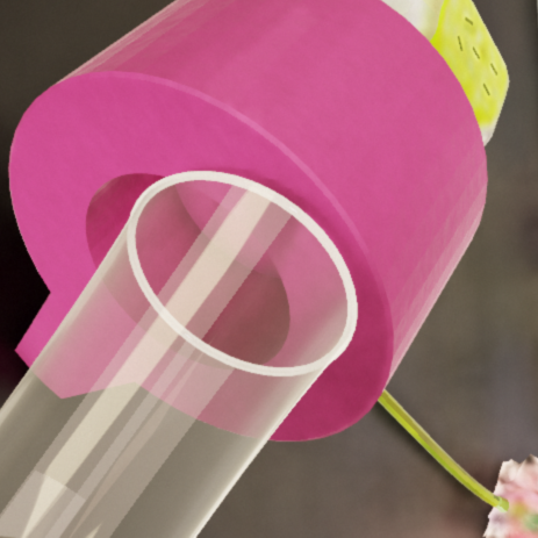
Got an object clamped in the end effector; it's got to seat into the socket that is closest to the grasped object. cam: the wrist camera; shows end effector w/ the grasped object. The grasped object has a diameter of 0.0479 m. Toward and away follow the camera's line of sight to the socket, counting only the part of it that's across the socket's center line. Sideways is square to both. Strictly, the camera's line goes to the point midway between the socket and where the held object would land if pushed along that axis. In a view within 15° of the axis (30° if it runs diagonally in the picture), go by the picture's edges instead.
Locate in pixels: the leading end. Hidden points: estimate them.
(238, 277)
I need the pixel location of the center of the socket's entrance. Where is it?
(183, 276)
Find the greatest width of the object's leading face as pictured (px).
255
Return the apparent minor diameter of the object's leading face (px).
170
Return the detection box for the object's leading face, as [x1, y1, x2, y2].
[129, 168, 358, 372]
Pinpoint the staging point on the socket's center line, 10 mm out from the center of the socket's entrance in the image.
(156, 306)
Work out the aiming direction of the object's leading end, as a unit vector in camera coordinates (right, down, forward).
[0.42, -0.55, 0.72]
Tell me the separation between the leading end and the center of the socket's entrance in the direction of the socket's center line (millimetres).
8
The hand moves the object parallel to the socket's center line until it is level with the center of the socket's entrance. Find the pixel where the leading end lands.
(258, 253)
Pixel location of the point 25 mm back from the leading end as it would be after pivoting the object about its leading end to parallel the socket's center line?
(163, 365)
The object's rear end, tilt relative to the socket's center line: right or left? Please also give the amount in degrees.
3.4° right
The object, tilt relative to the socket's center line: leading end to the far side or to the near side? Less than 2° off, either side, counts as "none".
Far side
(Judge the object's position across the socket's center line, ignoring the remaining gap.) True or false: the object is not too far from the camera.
True
